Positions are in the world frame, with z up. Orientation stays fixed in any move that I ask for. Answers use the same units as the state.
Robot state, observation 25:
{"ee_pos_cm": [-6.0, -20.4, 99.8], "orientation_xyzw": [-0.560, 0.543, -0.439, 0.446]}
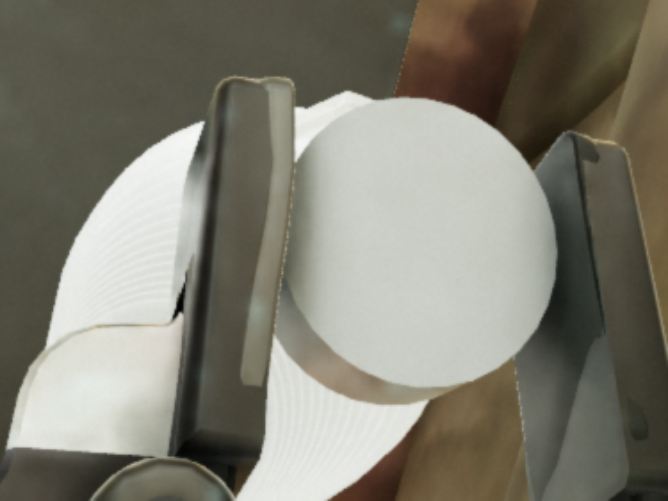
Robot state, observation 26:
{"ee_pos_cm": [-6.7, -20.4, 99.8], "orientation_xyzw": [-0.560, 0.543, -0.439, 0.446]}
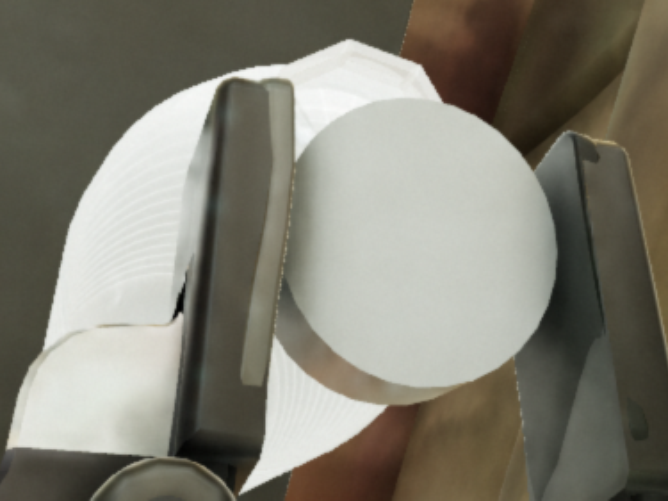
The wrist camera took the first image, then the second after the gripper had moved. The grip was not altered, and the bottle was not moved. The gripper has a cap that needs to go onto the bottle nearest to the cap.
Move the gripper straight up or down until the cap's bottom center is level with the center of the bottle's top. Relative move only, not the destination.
[0.0, 0.0, -0.3]
